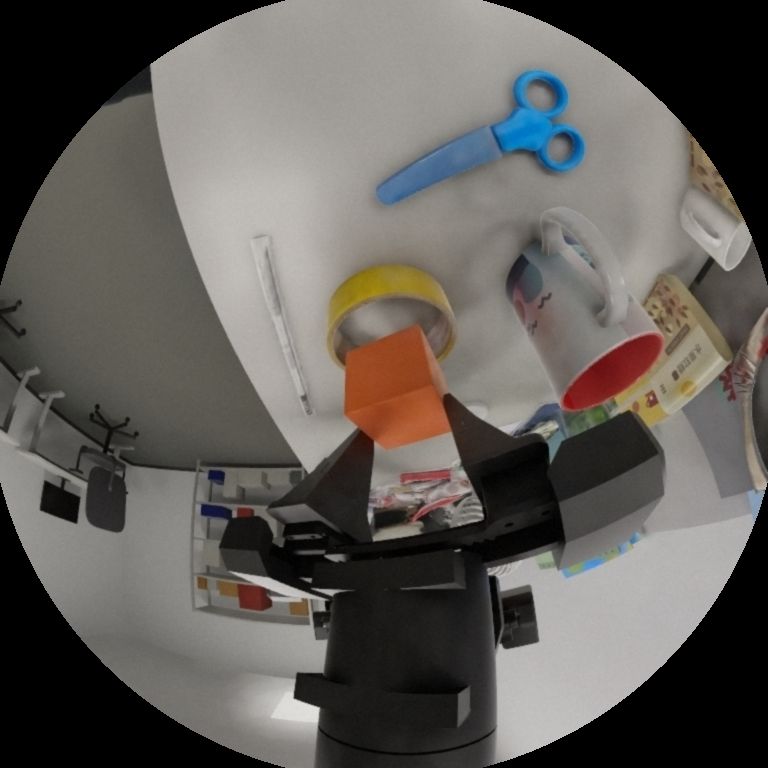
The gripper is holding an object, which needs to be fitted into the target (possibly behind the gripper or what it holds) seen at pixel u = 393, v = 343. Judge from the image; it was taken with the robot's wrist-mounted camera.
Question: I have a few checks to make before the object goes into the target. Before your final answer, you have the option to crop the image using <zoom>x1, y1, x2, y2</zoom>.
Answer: <zoom>270, 250, 480, 460</zoom>
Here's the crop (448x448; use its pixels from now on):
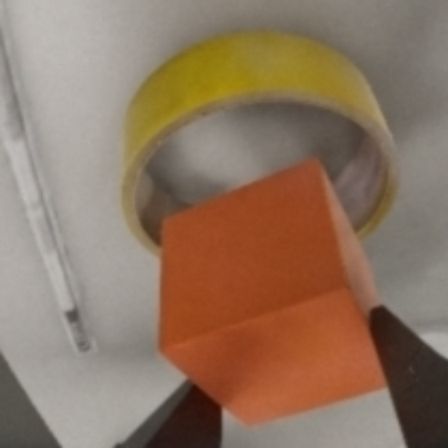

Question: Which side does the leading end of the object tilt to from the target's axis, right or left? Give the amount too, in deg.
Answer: right, 1°

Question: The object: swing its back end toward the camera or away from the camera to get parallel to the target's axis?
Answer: away

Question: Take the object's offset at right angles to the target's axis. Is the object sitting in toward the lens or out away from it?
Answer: out

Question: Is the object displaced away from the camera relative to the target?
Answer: Yes
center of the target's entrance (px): (263, 199)
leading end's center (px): (272, 241)
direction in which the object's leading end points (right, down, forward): [-0.07, -0.77, 0.63]
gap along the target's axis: 9.8 mm
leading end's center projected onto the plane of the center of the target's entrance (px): (267, 218)
